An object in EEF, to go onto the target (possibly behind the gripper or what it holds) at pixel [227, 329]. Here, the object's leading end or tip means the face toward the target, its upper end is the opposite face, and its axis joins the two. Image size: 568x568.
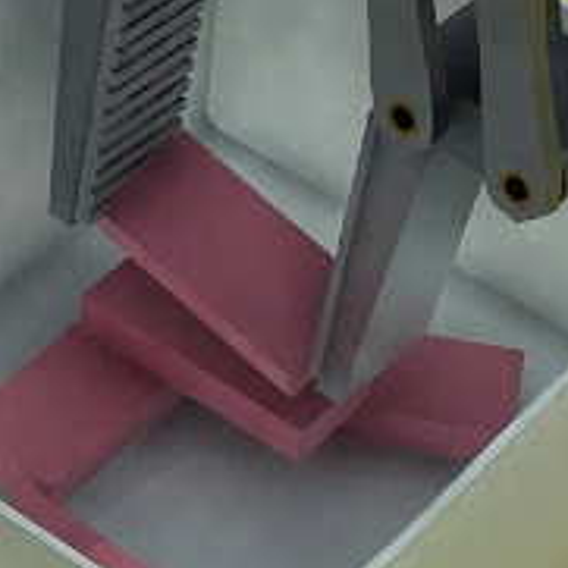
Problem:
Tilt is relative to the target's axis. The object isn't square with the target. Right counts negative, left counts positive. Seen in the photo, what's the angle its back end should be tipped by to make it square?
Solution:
-9°
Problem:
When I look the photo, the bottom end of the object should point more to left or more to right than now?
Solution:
left
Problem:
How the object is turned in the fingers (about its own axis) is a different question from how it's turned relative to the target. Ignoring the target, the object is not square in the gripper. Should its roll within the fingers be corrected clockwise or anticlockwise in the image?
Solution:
Anticlockwise
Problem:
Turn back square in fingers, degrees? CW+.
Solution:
-8°
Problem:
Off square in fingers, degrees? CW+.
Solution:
+8°
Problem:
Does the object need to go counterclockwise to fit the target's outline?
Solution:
Yes
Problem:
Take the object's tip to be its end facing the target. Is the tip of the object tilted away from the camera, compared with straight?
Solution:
Yes
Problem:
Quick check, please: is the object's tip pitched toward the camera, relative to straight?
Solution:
No
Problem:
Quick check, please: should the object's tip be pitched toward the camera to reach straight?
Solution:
Yes
